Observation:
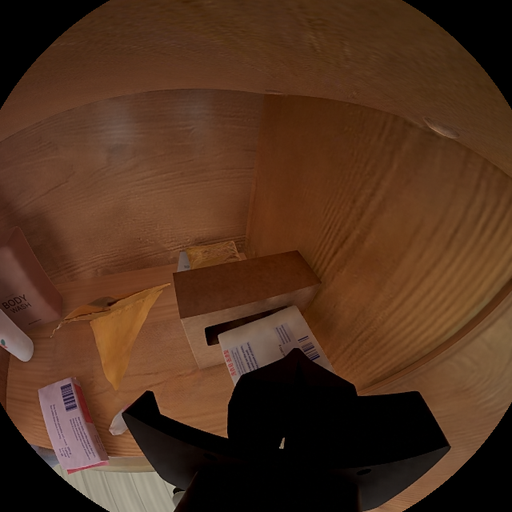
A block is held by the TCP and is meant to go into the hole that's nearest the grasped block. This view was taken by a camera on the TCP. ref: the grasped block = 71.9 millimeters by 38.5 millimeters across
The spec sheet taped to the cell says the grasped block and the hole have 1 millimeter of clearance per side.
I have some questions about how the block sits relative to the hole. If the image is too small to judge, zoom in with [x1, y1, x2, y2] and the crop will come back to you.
[140, 220, 330, 410]
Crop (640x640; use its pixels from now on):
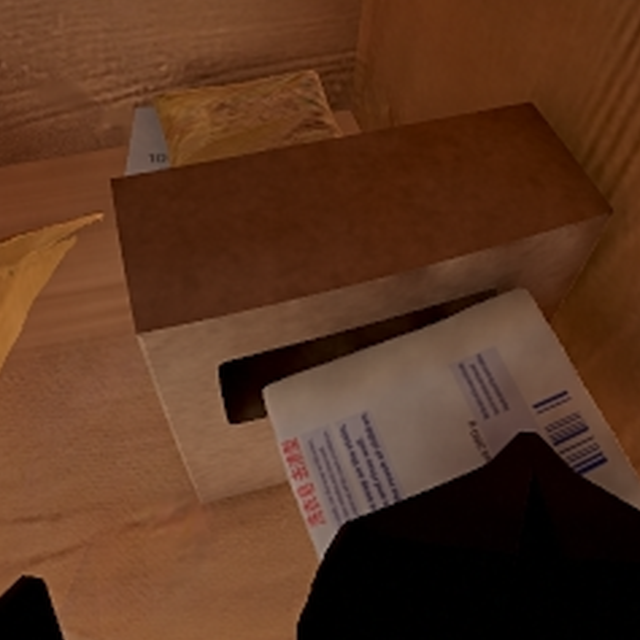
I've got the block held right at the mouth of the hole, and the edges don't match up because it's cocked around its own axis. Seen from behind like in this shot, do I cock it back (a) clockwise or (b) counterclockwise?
a
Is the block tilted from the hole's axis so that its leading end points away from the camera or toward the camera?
away
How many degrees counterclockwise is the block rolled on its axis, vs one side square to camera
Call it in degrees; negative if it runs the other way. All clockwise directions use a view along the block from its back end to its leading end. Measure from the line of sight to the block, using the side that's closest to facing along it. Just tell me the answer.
-5
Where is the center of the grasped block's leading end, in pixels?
[399, 363]
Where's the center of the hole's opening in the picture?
[359, 362]
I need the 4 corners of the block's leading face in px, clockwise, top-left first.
[258, 382], [520, 279], [513, 342], [292, 431]
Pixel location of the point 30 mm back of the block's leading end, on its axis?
[444, 461]
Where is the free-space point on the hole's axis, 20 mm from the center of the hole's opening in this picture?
[388, 428]
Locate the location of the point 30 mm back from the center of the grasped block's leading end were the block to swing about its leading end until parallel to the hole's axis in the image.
[445, 462]
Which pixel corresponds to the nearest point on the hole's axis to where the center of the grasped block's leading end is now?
[363, 371]
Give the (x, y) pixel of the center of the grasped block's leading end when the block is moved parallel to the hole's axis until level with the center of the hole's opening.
[395, 354]
